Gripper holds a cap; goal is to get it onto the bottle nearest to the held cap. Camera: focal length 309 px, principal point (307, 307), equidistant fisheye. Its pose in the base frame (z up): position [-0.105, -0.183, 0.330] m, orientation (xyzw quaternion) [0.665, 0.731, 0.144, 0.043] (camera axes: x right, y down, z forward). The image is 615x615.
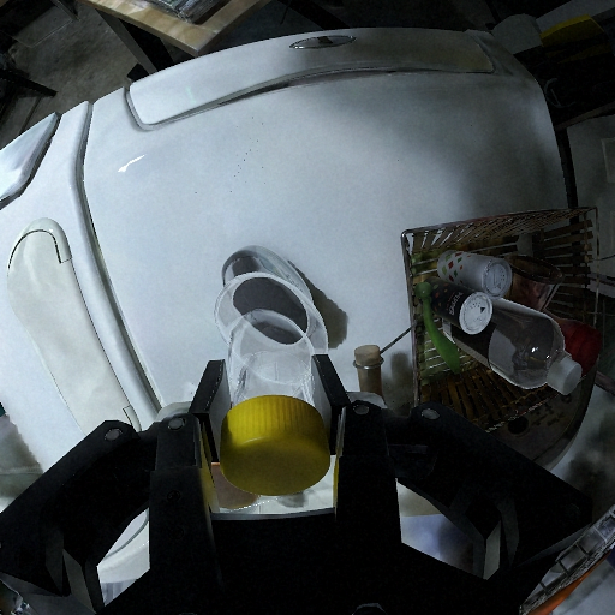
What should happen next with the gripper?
Tilt the cap's back end 10.4 deg closer to the camera, pivoting on its leading end. Shift the cap 3.7 mm closer to the camera. Then guide it straight on.
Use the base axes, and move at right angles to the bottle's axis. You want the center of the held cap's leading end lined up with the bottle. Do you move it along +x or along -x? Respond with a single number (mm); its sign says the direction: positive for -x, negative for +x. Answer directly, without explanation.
+3.7
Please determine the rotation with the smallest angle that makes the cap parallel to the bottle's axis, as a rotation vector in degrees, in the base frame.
[2, -10, 0]
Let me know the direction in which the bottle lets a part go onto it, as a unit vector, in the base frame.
[0.00, 0.00, -1.00]
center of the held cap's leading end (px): (272, 431)
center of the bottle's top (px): (273, 415)
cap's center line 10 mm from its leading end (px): (274, 454)
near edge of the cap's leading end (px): (270, 394)
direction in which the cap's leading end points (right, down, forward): [-0.14, -0.44, 0.89]
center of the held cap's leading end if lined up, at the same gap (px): (274, 422)
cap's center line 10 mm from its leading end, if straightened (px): (274, 450)
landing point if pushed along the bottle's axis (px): (272, 423)
